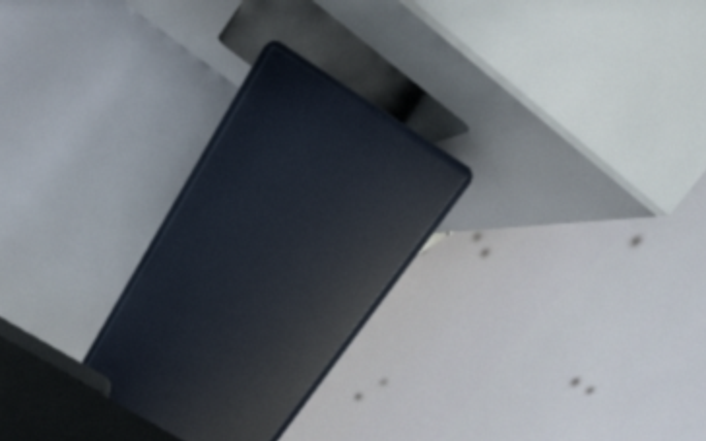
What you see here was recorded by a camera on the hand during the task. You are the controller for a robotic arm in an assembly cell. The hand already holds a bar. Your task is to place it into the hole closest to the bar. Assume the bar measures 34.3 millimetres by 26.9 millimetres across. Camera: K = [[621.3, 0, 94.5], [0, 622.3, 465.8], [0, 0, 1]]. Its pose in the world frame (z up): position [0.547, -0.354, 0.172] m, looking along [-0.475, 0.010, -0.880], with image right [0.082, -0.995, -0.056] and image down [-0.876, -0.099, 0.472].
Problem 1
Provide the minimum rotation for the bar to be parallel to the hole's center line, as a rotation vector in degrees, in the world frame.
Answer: [3, 6, -1]
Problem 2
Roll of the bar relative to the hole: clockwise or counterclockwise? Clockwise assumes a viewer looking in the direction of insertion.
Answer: Counterclockwise
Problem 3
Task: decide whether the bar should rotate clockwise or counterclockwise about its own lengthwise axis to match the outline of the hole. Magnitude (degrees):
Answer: Clockwise, 8°
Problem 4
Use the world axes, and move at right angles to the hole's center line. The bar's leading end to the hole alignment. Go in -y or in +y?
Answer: +y
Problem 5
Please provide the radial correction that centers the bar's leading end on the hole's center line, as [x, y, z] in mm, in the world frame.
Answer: [2.8, 5.5, 0.4]
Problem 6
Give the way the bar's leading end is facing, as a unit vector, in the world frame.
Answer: [0.90, -0.42, -0.08]
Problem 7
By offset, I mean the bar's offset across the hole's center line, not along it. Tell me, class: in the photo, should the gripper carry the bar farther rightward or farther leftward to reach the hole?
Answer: It should carry it farther leftward.
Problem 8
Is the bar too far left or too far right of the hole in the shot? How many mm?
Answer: Right, 6 mm
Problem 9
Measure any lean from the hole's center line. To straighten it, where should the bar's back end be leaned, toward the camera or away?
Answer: It should be leaned toward the camera.
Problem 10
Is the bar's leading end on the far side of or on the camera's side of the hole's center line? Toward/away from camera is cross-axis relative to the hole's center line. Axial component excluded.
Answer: Far side
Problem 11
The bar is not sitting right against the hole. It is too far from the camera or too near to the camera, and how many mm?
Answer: Too far from the camera, by 2 mm.
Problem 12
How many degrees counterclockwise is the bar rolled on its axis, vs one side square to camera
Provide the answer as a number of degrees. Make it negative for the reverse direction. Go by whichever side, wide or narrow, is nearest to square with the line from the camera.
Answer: -7
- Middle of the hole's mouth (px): [331, 80]
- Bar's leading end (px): [352, 120]
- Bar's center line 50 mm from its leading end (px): [176, 390]
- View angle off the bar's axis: 76°
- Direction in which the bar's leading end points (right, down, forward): [0.50, -0.79, -0.36]
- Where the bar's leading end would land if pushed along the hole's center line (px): [362, 105]
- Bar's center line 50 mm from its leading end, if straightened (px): [174, 395]
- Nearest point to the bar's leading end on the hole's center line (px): [322, 95]
